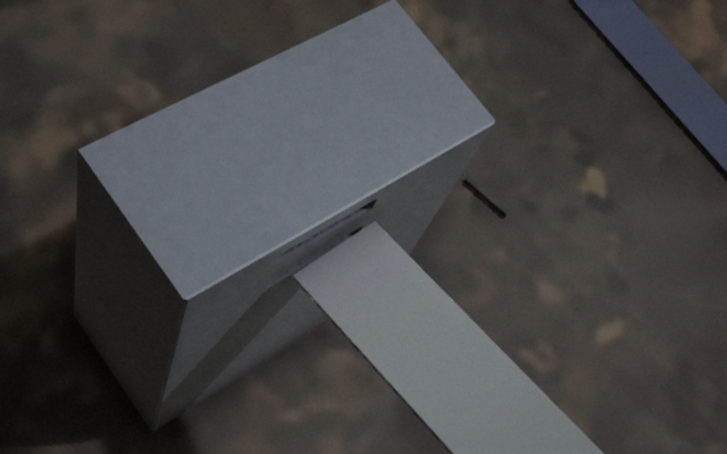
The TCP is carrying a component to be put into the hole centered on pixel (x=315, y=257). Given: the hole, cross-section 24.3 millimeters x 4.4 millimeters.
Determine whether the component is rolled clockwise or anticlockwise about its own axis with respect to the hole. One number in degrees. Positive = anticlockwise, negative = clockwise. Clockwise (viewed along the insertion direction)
8.5
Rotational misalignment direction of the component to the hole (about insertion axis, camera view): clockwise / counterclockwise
counterclockwise
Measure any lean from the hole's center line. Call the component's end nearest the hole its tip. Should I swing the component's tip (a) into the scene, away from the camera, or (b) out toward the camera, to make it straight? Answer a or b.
b
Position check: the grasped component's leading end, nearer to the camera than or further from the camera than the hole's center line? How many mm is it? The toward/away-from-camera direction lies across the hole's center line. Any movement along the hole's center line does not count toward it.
4.9 mm nearer
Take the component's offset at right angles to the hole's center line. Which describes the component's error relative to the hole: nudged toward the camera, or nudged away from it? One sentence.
It's nudged toward the camera.
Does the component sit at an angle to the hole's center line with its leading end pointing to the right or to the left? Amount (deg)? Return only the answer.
5.6° left
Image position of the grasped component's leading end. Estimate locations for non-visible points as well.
(334, 249)
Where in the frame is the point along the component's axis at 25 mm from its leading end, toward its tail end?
(413, 332)
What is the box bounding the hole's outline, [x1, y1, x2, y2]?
[266, 225, 363, 289]
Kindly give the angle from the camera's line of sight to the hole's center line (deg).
76.1
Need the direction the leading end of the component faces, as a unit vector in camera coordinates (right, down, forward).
[-0.62, -0.63, 0.47]
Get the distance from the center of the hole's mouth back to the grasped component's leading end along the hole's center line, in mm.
2.2
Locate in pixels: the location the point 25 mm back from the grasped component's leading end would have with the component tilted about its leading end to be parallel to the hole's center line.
(408, 347)
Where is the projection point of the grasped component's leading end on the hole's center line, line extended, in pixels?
(321, 265)
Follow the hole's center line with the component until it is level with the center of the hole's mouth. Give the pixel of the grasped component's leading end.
(327, 240)
